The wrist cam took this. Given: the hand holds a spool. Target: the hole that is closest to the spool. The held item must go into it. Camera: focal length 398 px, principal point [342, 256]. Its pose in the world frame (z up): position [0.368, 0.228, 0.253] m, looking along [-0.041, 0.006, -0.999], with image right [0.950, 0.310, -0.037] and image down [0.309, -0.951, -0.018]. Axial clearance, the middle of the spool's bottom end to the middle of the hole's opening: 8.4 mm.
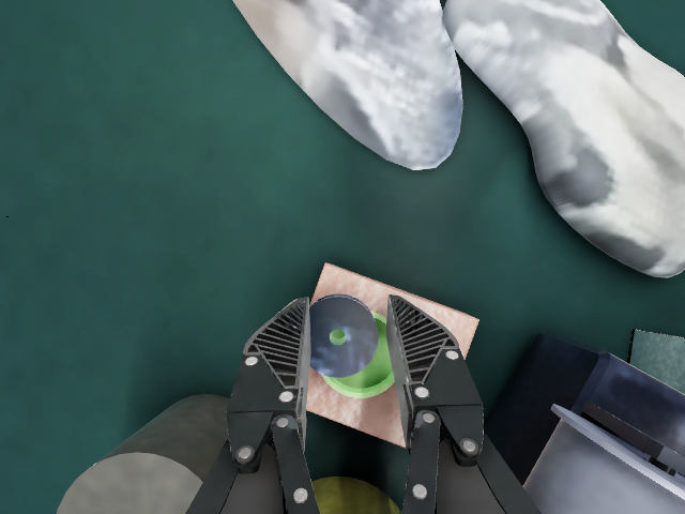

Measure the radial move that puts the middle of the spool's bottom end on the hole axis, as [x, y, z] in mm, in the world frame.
[15.2, -9.4, 0.0]

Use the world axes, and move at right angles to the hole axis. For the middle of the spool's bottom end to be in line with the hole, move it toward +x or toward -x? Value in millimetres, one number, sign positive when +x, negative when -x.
15

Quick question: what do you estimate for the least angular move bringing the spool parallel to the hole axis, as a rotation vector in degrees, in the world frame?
[-2, -2, 0]

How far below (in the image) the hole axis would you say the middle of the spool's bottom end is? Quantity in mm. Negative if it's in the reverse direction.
-14

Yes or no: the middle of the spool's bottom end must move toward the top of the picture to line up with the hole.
no

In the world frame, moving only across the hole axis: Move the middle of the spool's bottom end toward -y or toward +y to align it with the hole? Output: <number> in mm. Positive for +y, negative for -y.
-9

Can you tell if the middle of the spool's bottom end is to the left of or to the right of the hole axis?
left

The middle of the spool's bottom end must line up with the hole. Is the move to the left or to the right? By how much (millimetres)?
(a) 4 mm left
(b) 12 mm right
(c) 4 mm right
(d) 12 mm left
b
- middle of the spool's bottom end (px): [338, 331]
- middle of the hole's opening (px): [360, 353]
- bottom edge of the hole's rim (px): [360, 393]
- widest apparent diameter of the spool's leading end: 76 px
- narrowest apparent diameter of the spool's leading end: 75 px
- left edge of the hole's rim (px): [320, 353]
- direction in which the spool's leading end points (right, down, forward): [0.02, -0.02, 1.00]
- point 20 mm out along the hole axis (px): [360, 362]
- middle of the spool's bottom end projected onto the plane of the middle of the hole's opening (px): [339, 328]
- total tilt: 2 deg
